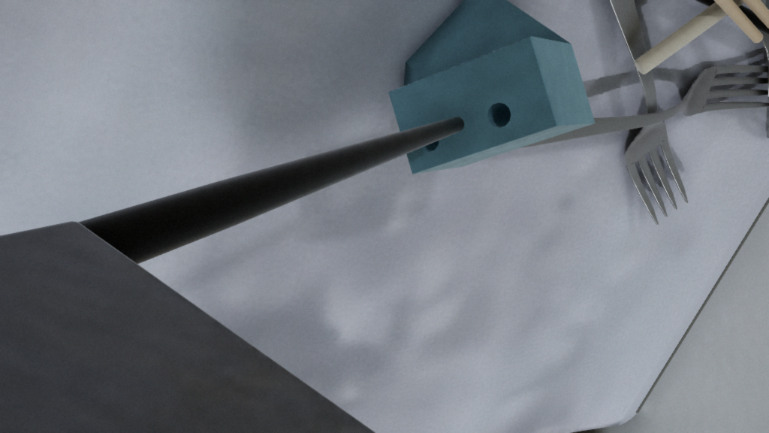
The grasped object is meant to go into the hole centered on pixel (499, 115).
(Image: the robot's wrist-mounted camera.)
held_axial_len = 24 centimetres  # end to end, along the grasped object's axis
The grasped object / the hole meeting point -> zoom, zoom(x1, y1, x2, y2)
zoom(410, 70, 540, 200)
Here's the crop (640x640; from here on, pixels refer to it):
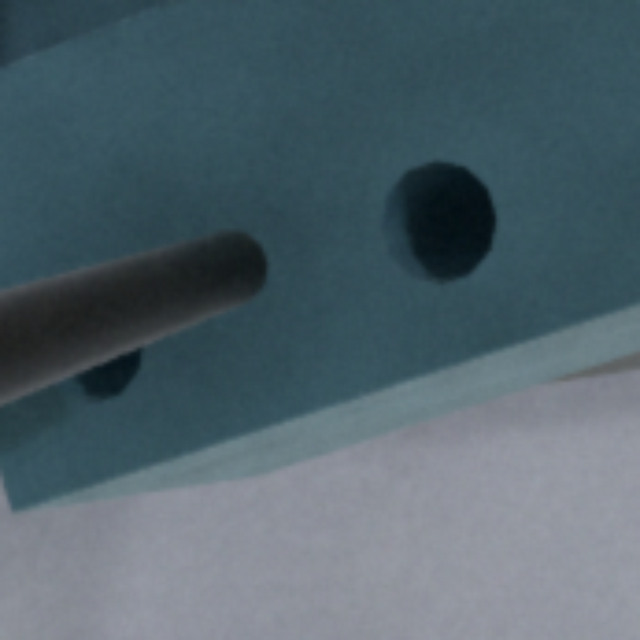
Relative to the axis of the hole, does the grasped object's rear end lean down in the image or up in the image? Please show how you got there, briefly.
Leading end at (234, 266)
30 mm back along its center line: (91, 315)
If it were straight, that would be at (7, 277)
The difference has a component of 40.8 px down in the image
At about 18.98 px/mm, that's 40.8 / 18.98 = 2.1 mm
Its rear end leans asin(2.1 / 30) = 4° that way, so its leading end points up in the image
So: down
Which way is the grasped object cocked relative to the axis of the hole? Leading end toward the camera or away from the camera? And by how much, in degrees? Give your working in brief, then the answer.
If it were straight, the grasped object would be seen about 24° from end-on
It's seen about 15° from end-on
Its rear end leans 24 - 15 = 9° toward the camera, so its leading end points away from the camera
So: 9° away
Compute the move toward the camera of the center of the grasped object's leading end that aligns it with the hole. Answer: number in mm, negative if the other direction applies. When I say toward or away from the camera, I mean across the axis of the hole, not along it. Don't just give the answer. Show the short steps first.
Leading end at (234, 266), hole at (438, 222)
Gap along the axis ≈ 10.9 mm
Pushed straight in, it lands at (306, 263)
Its miss has a component of 133.6 px away from the camera
Scale that way ≈ 15.42 px/mm
Offset = 133.6 / 15.42 = 8.7 mm
So: 8.7
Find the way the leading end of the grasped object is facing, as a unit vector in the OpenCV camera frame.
[0.32, -0.18, 0.93]
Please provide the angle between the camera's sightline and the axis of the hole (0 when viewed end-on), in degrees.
21
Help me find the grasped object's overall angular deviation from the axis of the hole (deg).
10
